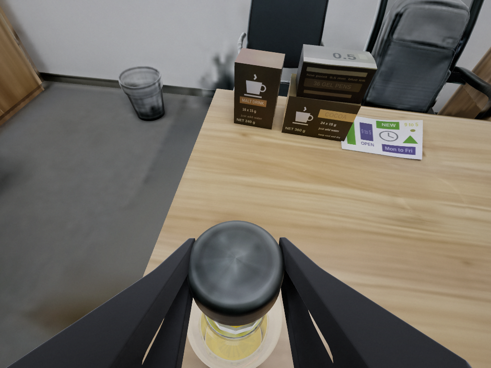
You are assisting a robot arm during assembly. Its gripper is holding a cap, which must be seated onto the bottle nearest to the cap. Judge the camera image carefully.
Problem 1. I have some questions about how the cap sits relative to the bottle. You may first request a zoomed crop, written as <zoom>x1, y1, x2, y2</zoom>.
<zoom>170, 210, 320, 360</zoom>
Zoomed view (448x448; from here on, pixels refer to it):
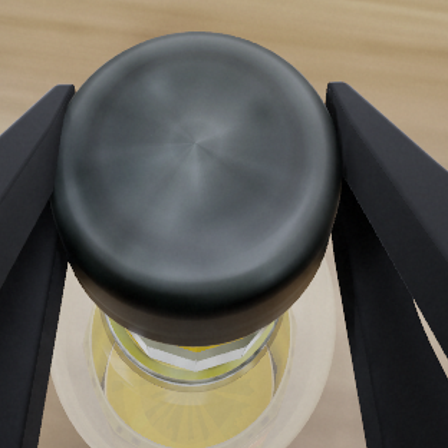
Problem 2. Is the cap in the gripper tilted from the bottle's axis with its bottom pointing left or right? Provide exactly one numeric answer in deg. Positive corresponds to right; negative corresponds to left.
2
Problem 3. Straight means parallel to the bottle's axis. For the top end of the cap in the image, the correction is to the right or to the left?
right
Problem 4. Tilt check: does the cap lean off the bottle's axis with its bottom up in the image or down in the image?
down
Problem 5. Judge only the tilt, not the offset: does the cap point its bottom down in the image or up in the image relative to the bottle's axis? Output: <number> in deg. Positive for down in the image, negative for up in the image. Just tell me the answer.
5
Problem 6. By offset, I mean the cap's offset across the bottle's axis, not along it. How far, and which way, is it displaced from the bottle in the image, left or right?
1 mm left
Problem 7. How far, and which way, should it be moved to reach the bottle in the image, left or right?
1 mm right
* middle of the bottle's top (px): [198, 254]
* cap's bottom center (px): [197, 197]
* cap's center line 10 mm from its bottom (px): [196, 169]
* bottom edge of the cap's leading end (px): [193, 348]
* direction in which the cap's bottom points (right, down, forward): [-0.02, 0.69, 0.73]
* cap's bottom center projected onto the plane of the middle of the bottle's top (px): [194, 255]
